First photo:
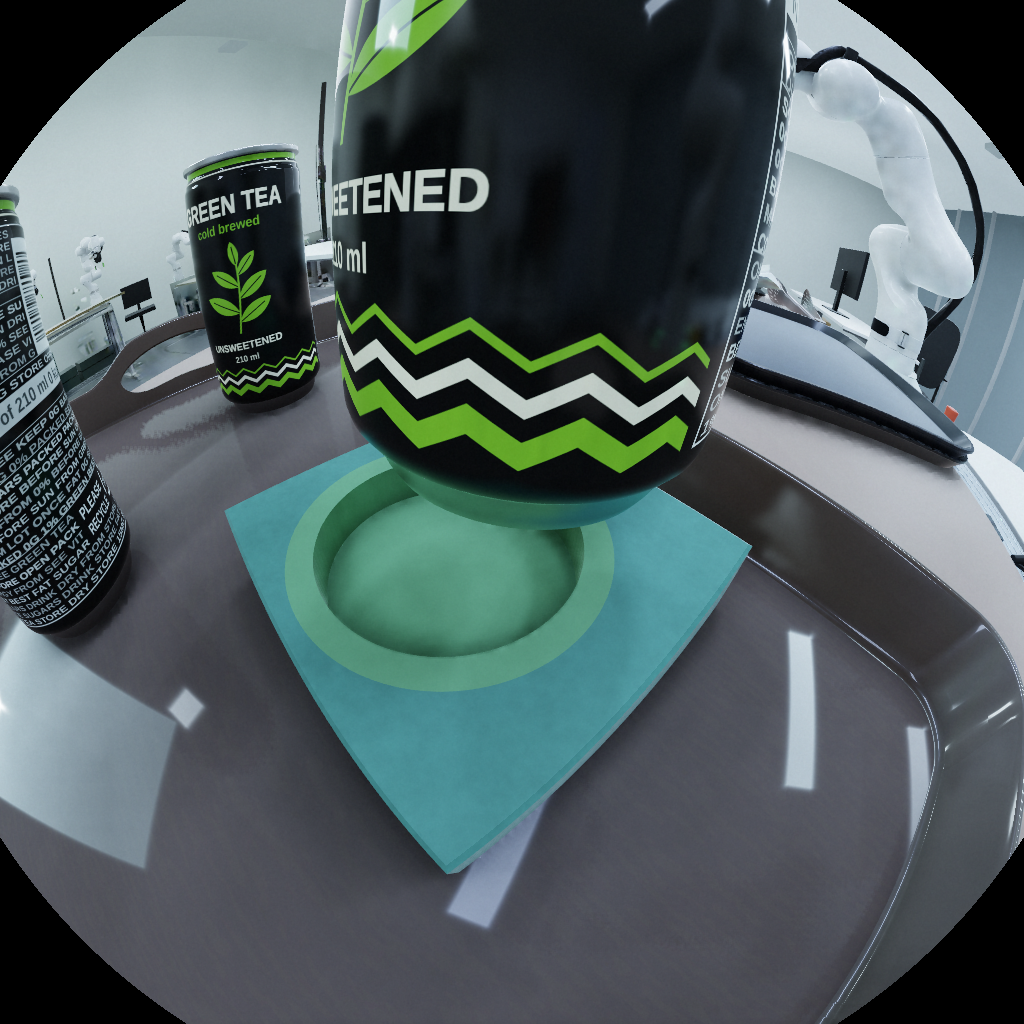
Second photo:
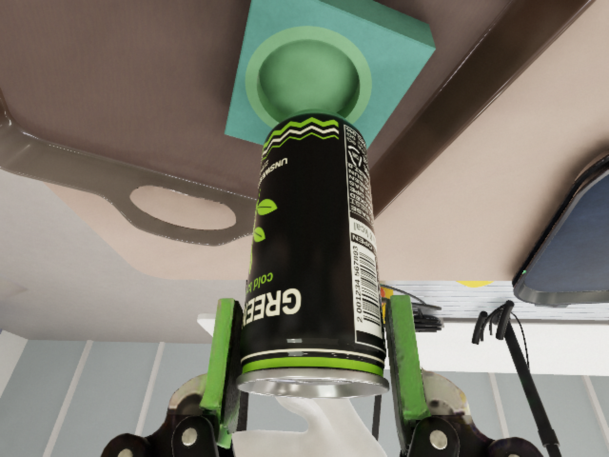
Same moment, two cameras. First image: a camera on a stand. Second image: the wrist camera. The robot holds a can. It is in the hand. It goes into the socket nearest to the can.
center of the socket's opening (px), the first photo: [446, 534]
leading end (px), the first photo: [523, 437]
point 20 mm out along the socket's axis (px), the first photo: [440, 449]
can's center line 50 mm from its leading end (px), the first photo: [563, 101]
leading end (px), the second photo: [314, 141]
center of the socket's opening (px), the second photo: [308, 91]
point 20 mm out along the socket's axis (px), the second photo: [306, 115]
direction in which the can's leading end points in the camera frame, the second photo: [0.02, -0.85, 0.52]
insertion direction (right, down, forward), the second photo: [0.05, -0.83, 0.55]
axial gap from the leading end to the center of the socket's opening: 24.0 mm
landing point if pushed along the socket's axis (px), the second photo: [315, 111]
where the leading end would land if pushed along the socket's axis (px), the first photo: [515, 544]
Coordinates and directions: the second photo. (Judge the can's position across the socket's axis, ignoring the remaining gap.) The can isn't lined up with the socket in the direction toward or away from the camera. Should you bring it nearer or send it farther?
Nearer
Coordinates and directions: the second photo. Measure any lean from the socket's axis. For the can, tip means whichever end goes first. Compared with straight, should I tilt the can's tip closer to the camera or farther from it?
Farther from the camera.
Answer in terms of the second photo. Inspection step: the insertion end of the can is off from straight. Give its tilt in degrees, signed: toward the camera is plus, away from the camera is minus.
2°
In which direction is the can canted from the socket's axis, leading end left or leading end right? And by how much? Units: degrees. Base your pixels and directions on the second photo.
left, 1 degree
